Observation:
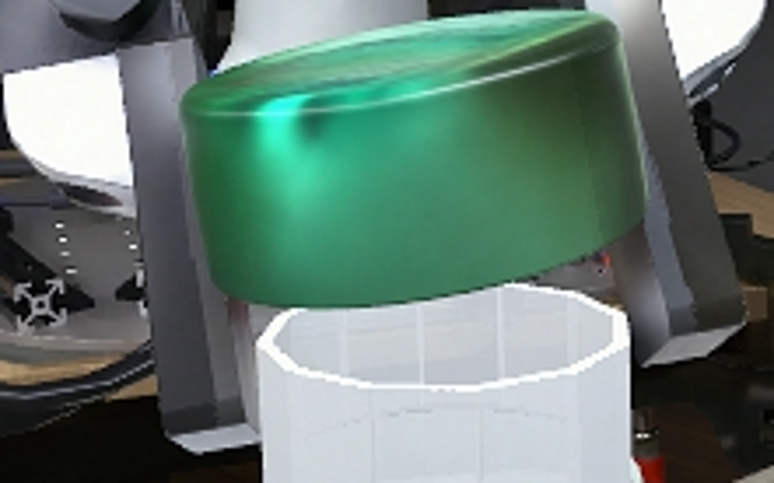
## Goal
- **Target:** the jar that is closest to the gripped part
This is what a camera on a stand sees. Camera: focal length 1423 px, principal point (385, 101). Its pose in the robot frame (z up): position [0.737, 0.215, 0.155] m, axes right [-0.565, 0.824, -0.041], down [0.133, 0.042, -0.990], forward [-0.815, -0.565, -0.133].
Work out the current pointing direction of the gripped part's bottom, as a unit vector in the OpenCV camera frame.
[0.17, 0.97, 0.16]
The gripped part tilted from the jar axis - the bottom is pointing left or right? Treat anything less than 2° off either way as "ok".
Right
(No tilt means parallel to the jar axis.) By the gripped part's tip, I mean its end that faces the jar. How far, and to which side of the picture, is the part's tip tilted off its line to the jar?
8° to the right
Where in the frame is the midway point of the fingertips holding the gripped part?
(456, 407)
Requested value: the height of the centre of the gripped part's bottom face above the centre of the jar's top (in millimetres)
10.4 mm
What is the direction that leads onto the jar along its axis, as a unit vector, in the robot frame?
[0.00, 0.00, -1.00]
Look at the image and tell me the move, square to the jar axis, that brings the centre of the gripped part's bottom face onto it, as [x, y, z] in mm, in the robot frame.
[-3.9, -1.0, 0.0]
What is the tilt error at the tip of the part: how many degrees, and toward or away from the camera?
2° away from the camera
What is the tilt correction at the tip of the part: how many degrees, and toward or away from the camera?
2° toward the camera
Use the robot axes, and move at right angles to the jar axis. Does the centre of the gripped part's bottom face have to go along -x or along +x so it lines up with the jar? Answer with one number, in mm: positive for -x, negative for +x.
3.9
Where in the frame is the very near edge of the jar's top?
(447, 391)
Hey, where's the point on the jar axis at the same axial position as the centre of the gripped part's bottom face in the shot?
(440, 224)
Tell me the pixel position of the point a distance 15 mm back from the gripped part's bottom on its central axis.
(399, 77)
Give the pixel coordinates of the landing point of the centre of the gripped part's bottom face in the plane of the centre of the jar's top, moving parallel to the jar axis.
(431, 341)
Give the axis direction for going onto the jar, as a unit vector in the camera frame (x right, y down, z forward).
[0.04, 0.99, 0.13]
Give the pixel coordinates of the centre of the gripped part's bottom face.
(427, 233)
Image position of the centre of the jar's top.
(444, 329)
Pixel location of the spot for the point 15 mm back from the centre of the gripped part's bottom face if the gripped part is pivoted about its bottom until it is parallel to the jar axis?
(421, 74)
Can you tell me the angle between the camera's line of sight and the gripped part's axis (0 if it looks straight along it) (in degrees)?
75°
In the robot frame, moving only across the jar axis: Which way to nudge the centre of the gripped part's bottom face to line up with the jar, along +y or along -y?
-y
